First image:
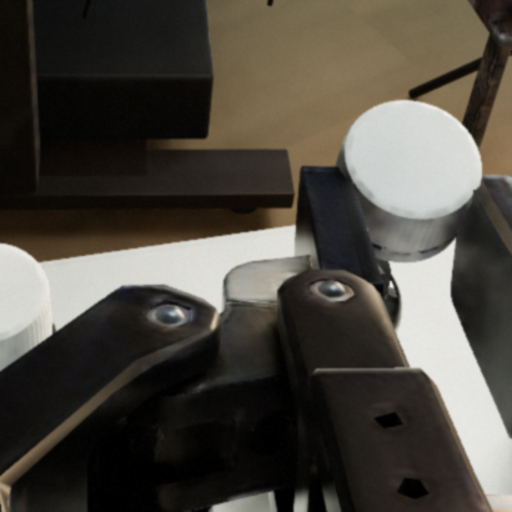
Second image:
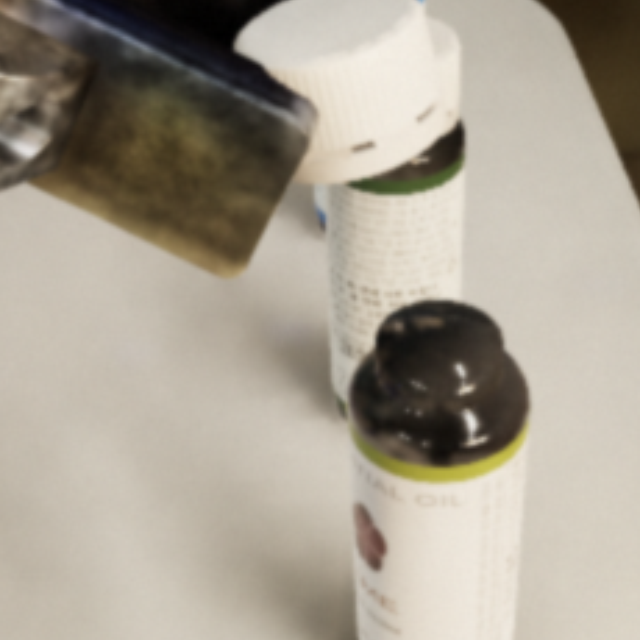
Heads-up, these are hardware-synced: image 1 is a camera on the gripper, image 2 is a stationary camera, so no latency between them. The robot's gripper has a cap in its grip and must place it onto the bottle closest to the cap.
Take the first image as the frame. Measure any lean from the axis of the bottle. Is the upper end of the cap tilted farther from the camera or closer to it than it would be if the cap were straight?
closer
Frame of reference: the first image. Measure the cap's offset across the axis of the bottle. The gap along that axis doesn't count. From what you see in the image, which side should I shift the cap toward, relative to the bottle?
The left
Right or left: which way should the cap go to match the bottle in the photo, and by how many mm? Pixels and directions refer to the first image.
Left, 5.0 mm
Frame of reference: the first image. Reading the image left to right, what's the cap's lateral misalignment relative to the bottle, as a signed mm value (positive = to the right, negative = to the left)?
+5.0 mm
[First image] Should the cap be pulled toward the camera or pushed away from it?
pushed
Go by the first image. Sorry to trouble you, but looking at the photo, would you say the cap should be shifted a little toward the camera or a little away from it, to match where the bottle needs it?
away
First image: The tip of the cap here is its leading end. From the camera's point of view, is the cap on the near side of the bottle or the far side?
The near side.
